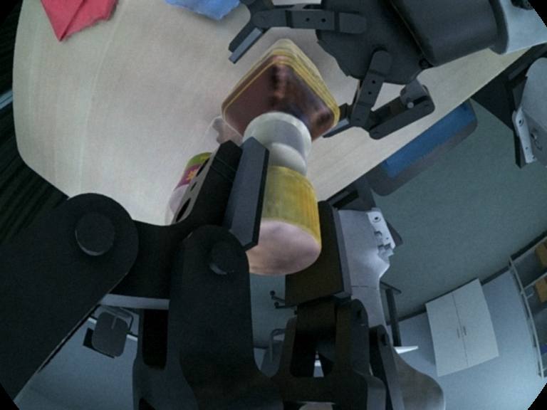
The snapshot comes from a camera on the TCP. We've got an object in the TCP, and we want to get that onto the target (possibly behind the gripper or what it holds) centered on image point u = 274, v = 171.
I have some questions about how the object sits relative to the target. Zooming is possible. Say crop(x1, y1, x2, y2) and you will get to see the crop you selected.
crop(200, 90, 390, 280)
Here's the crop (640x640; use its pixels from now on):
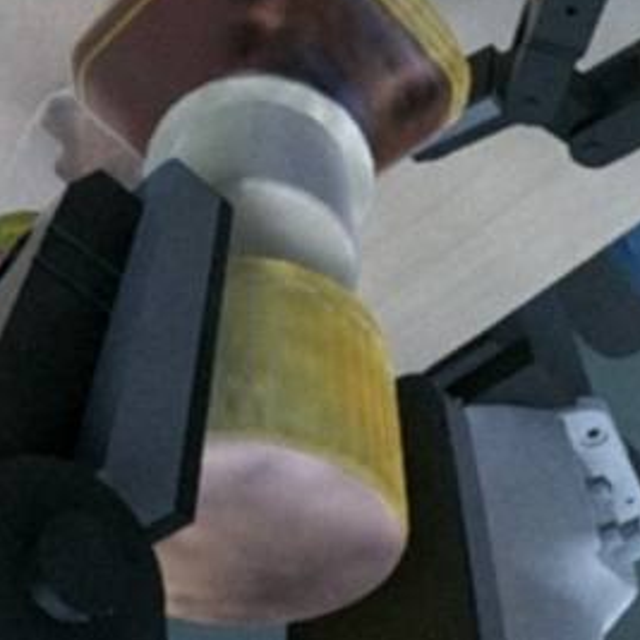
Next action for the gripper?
Move the object 4.0 mm towards the camera. Then push it straight on.
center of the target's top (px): (249, 276)
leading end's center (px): (242, 375)
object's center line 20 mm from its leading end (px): (231, 532)
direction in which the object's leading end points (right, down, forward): [0.04, -0.72, 0.70]
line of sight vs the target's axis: 38°
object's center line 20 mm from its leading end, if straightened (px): (228, 532)
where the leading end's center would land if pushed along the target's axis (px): (248, 302)
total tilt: 1°
